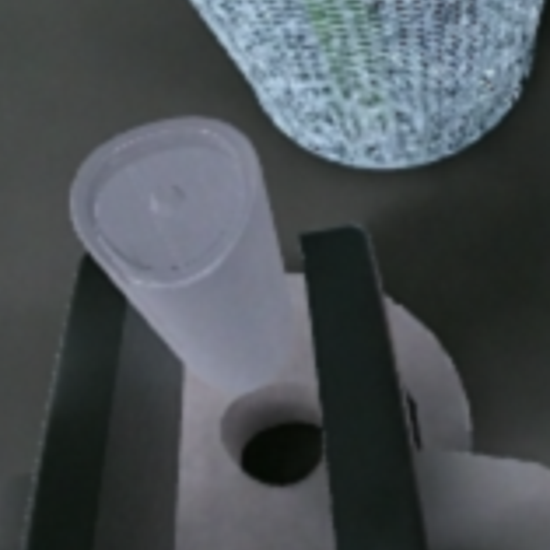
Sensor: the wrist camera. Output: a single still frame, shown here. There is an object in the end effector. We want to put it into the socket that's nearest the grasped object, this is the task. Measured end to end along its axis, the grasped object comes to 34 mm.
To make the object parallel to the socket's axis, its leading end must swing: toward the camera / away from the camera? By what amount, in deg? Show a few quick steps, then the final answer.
If it were straight, the object would be seen about 28° from end-on
It's seen about 21° from end-on
Its back end leans 28 - 21 = 7° toward the camera, so its leading end points away from the camera
Final answer: toward, 7 degrees
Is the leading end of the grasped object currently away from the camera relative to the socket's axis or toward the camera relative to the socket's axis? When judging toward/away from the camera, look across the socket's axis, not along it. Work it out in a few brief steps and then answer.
Leading end at [235, 332], socket at [277, 431]
Gap along the axis ≈ 27.4 mm
Pushed straight in, it lands at [263, 407]
Its miss has a component of 27.6 px away from the camera
Scale that way ≈ 5.78 px/mm
Offset = 27.6 / 5.78 = 4.8 mm
Final answer: away
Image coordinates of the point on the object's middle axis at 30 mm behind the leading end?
[175, 218]
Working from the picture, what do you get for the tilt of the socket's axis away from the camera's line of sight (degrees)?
19 degrees
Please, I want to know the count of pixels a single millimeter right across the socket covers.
6.5
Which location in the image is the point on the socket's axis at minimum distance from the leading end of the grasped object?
[252, 363]
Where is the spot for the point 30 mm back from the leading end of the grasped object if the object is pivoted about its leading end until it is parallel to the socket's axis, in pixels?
[177, 176]
